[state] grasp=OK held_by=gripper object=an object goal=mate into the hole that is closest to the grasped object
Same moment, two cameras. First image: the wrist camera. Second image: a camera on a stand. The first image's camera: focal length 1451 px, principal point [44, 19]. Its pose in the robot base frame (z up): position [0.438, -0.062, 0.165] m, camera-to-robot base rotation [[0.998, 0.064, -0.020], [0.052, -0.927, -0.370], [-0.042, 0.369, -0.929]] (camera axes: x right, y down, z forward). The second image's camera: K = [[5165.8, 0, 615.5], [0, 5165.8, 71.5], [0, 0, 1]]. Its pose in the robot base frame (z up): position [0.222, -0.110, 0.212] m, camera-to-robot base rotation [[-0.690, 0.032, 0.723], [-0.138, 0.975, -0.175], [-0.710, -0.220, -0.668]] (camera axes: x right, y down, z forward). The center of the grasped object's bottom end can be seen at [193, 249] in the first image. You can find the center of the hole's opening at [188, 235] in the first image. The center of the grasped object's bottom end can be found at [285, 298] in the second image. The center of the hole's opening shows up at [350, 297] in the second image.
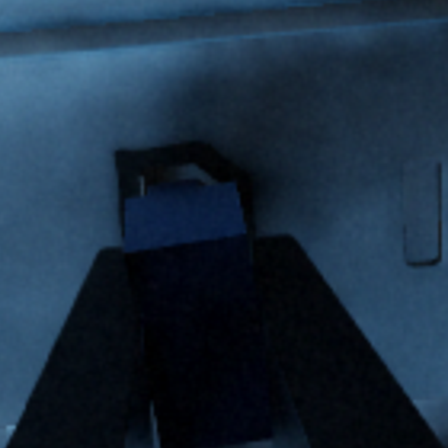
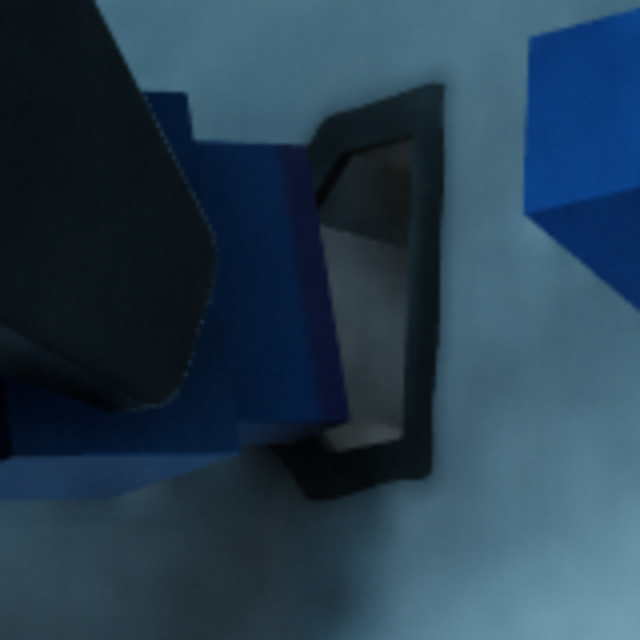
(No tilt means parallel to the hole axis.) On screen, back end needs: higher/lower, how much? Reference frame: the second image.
Higher, 10°
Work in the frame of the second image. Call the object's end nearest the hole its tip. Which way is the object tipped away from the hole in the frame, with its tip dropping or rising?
rising
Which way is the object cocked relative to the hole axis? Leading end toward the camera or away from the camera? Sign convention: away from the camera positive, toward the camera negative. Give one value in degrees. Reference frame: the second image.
+3
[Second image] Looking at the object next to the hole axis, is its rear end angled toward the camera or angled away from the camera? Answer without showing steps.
Toward
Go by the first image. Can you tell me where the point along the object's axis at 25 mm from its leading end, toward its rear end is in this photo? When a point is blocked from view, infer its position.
[202, 339]
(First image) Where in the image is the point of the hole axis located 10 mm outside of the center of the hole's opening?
[192, 281]
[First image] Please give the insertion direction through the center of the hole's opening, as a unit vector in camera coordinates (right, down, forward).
[0.04, -0.37, 0.93]
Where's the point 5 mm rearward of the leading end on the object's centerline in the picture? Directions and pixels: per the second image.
[220, 297]
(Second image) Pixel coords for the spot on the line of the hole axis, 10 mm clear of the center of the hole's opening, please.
[221, 263]
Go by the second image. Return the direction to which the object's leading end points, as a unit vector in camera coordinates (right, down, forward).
[0.70, 0.04, 0.71]
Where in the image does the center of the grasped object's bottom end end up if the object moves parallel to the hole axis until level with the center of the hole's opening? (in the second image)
[346, 313]
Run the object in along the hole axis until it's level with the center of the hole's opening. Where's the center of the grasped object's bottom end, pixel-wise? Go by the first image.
[190, 228]
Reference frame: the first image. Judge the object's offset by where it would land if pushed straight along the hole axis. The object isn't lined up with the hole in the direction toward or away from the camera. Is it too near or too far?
Too near
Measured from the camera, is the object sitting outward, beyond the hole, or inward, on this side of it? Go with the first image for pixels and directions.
Inward
